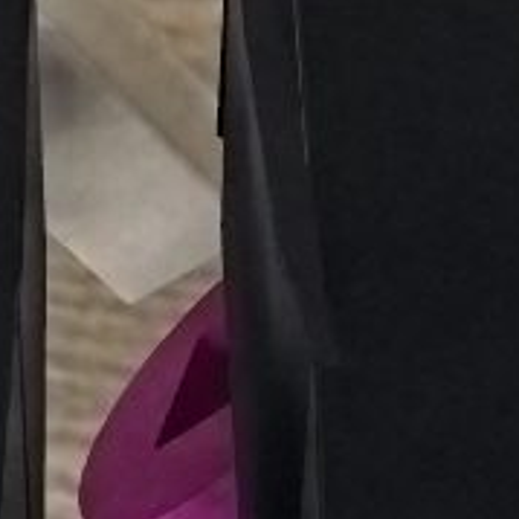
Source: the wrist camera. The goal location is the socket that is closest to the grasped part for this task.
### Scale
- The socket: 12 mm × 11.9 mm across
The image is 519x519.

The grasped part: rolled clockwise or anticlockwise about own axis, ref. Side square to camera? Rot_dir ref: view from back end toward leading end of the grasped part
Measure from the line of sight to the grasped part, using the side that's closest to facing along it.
Clockwise
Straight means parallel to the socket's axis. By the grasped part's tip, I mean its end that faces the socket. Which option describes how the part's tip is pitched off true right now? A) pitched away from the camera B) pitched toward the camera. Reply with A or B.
A
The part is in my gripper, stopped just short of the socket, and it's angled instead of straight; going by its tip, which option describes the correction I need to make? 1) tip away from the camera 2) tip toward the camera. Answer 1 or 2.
2
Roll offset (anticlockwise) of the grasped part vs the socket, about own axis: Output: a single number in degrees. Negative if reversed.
5.7
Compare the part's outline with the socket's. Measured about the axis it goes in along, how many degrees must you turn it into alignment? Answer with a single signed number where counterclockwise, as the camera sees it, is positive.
-5.7 degrees
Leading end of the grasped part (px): (189, 213)
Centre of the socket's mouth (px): (244, 346)
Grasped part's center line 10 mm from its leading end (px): (91, 117)
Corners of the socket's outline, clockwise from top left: (200, 333), (331, 246), (295, 362), (151, 454)
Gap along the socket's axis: 8.4 mm
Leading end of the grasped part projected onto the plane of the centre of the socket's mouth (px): (276, 312)
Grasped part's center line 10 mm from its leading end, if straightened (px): (84, 94)
